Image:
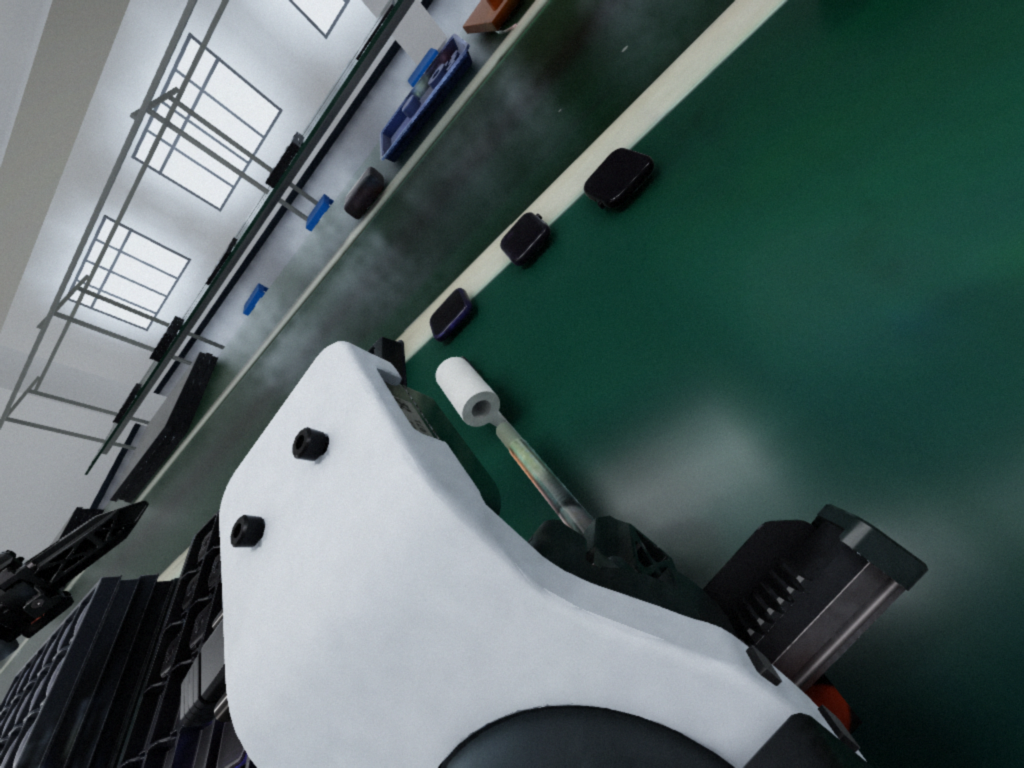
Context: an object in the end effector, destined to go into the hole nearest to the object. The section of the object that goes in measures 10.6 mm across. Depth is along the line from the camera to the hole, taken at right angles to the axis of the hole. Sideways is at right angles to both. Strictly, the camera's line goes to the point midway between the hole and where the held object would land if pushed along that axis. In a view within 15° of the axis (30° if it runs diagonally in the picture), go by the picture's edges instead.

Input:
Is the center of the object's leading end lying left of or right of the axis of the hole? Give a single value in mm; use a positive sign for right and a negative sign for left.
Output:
2.6
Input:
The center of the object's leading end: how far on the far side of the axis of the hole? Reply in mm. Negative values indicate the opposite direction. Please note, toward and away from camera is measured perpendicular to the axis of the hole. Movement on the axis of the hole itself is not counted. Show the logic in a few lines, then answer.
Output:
Leading end at (502, 428), hole at (481, 409)
Gap along the axis ≈ 19.7 mm
Pushed straight in, it lands at (488, 410)
Its miss has a component of 4.9 px away from the camera
Scale that way ≈ 1.25 px/mm
Offset = 4.9 / 1.25 = 3.9 mm
Answer: 3.9
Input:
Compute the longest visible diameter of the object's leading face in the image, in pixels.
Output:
17
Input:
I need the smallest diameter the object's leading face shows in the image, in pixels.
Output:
12
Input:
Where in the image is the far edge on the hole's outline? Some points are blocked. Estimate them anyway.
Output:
(486, 415)
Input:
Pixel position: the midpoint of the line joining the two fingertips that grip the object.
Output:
(603, 547)
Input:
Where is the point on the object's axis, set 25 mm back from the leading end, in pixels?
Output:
(524, 455)
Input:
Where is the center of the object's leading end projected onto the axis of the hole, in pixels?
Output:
(495, 427)
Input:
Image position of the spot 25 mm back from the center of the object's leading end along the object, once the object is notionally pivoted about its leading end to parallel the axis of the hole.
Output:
(524, 455)
